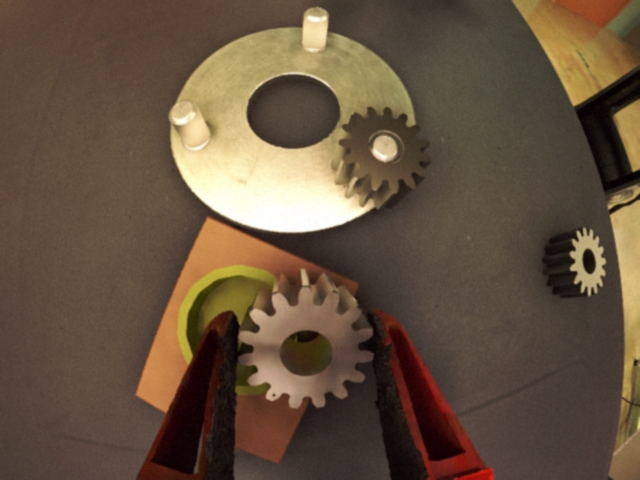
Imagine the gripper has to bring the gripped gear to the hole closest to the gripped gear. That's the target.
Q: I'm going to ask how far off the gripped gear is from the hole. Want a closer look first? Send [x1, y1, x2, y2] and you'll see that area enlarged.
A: [60, 60, 420, 420]
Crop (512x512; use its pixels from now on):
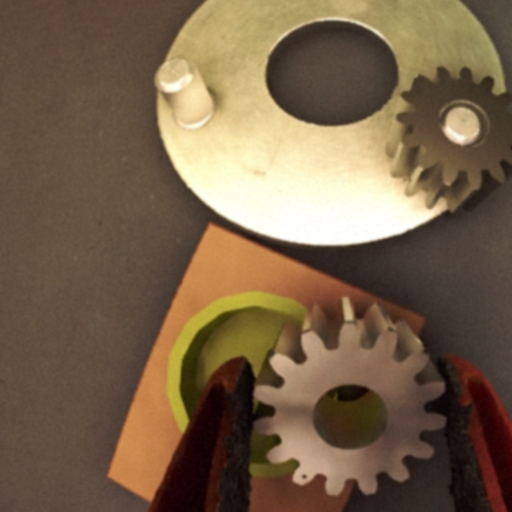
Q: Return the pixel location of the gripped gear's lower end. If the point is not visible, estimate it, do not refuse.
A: (345, 375)
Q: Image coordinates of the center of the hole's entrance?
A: (255, 386)
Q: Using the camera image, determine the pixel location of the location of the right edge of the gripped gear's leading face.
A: (425, 373)
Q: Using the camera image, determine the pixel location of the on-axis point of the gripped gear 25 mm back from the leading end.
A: (350, 417)
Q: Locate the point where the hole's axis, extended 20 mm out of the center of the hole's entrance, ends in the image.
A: (240, 396)
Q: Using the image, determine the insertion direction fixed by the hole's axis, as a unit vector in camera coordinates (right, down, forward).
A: [-0.08, 0.18, 0.98]
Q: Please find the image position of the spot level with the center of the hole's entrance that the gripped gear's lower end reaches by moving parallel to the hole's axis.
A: (345, 373)
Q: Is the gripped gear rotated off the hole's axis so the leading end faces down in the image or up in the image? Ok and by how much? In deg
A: up, 16.2°
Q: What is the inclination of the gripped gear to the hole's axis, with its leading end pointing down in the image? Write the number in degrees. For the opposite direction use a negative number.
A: -16.2
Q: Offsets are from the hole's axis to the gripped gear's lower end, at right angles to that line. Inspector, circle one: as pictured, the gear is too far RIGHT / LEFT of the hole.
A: Right
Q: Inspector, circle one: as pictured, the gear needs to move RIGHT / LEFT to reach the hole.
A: Left
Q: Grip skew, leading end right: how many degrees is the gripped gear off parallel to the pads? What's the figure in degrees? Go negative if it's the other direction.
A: -0.6
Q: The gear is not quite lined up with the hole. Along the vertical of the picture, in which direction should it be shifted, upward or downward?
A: Downward
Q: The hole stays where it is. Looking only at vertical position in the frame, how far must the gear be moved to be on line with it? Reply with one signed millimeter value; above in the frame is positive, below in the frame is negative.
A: -4.4 mm
